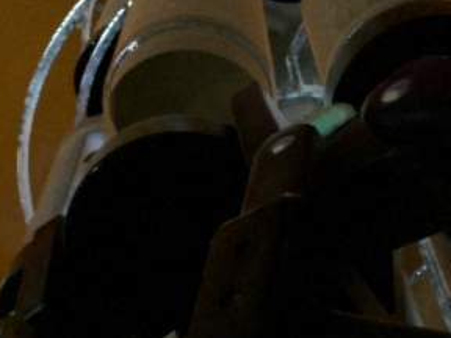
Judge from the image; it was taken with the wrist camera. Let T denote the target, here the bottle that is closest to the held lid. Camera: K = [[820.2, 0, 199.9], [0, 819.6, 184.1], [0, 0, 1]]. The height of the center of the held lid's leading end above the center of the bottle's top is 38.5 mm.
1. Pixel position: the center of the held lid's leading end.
(182, 221)
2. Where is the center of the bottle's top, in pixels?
(189, 111)
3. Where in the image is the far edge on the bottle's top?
(184, 179)
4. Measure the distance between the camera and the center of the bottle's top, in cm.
19.8 cm
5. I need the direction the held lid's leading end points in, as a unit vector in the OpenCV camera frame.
[0.00, -0.34, 0.94]
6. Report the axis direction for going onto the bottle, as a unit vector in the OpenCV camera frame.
[0.02, -0.47, 0.88]
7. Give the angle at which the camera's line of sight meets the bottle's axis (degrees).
23.3
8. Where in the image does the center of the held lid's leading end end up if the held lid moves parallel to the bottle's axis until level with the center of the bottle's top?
(188, 140)
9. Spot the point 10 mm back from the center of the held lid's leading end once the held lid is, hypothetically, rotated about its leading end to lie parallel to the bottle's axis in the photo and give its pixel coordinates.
(180, 247)
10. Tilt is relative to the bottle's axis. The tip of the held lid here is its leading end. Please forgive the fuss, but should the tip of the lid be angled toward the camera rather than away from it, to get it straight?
Yes
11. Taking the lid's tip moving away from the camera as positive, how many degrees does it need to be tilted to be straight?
-8.2°
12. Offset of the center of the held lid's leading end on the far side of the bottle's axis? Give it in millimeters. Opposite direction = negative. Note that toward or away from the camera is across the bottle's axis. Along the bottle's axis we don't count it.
7.8
